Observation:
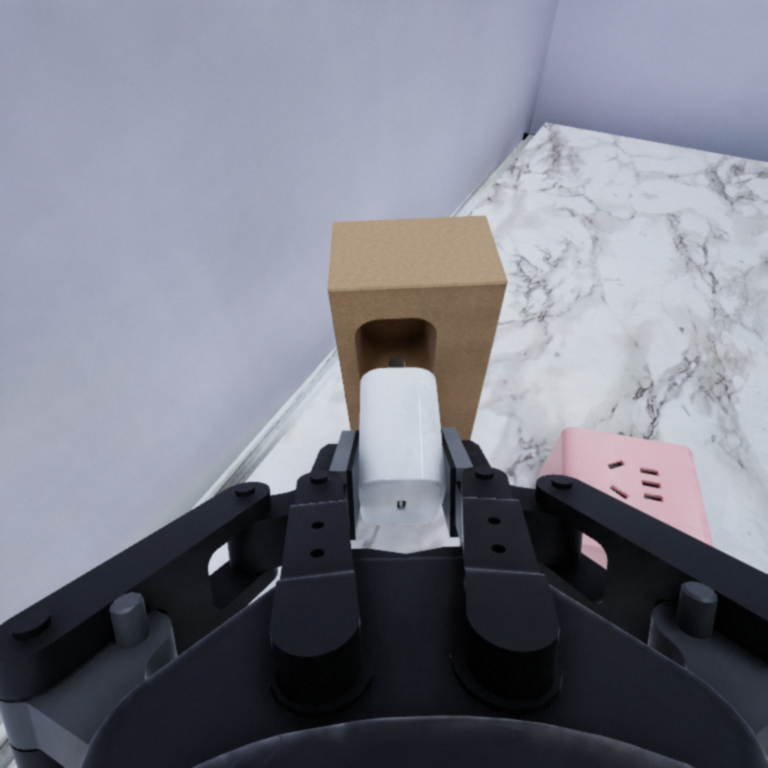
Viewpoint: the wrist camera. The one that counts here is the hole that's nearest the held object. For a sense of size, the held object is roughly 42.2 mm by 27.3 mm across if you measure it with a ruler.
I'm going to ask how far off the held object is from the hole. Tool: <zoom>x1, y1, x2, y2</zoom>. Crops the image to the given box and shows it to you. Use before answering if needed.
<zoom>230, 240, 570, 580</zoom>
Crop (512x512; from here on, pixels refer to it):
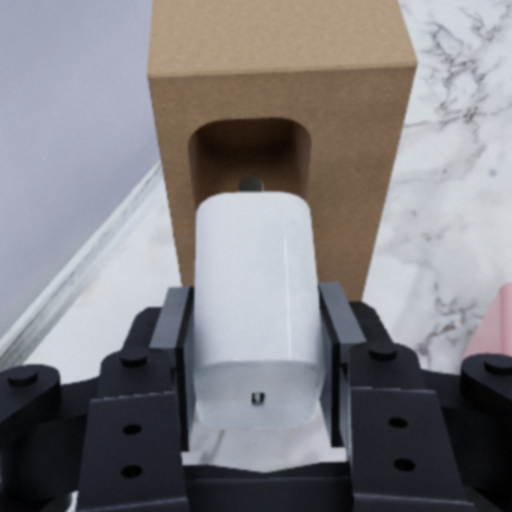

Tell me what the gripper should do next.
Tilt the held object's tail end 3 deg toward the camera, pivoting on its leading end. Shift the held object 3 mm toward the camera. Then guide it straight in.

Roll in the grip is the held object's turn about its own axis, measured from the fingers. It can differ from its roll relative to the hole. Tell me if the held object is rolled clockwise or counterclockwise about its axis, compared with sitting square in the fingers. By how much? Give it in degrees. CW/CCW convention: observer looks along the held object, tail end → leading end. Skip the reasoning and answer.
Clockwise, 1 deg

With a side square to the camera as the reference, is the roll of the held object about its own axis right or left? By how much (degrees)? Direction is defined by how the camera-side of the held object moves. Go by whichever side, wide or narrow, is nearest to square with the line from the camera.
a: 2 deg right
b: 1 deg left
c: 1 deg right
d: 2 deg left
a

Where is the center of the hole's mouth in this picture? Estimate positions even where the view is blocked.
(250, 182)

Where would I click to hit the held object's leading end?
(250, 192)

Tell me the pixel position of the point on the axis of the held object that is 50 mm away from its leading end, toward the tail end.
(256, 366)

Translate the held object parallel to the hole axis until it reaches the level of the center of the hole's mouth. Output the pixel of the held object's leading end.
(250, 190)

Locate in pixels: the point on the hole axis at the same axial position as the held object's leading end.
(250, 184)

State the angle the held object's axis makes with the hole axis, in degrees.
4 deg
